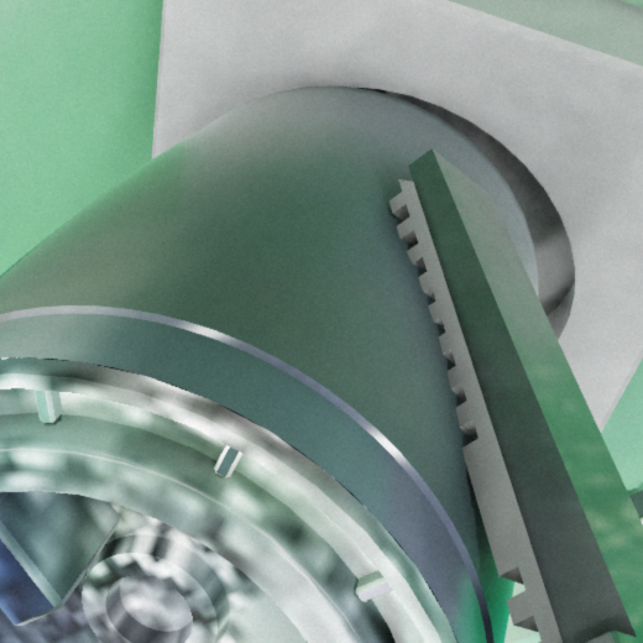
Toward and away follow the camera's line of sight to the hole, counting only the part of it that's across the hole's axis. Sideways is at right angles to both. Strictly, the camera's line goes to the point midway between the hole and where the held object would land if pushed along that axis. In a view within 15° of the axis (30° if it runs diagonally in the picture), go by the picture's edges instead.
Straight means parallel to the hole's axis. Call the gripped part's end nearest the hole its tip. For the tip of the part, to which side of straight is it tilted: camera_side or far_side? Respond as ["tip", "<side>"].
["tip", "far_side"]

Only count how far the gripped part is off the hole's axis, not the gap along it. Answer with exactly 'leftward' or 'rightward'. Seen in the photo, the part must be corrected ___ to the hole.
rightward
